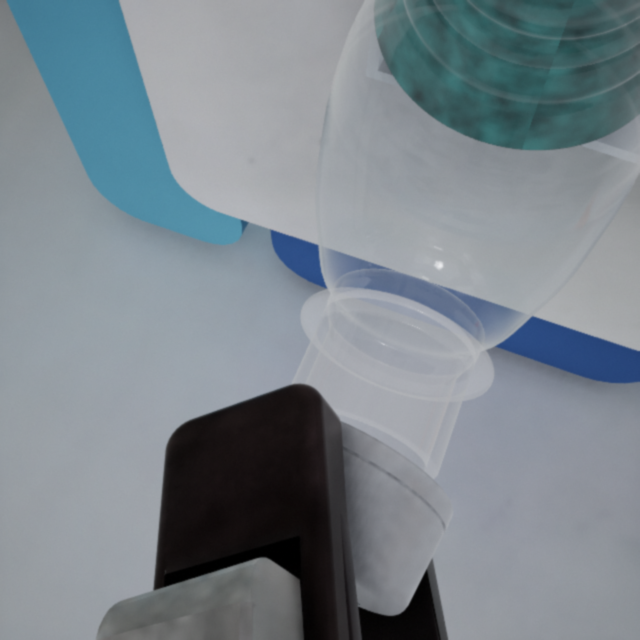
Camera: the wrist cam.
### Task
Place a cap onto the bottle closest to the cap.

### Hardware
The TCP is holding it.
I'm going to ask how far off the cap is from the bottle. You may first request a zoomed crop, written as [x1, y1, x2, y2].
[230, 250, 590, 610]
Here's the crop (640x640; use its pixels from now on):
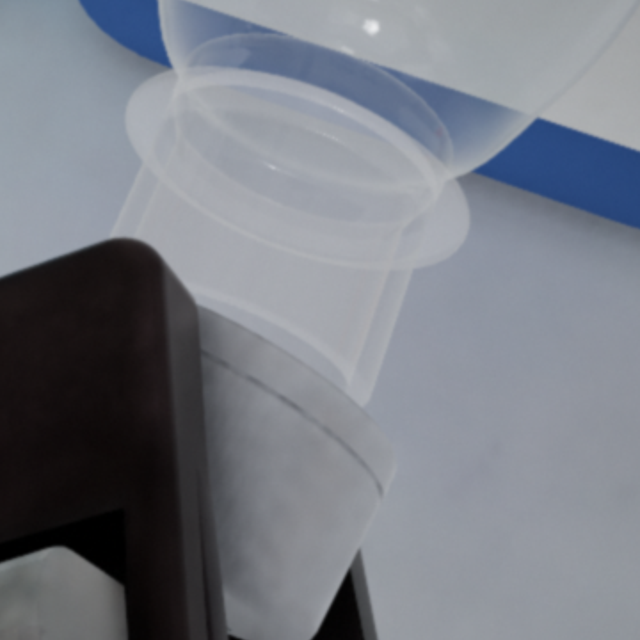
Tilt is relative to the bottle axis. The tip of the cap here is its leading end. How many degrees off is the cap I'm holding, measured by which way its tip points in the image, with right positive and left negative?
5.7°
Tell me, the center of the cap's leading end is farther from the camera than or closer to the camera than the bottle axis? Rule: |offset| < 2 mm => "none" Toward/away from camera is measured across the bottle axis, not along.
none
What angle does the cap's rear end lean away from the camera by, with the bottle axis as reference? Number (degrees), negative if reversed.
0.4
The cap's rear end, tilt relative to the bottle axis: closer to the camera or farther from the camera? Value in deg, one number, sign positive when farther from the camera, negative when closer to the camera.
0.4
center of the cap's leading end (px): [215, 378]
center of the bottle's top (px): [223, 348]
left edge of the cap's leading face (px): [46, 288]
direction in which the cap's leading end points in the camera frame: [0.46, -0.79, 0.40]
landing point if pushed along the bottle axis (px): [226, 351]
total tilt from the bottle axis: 5.7°
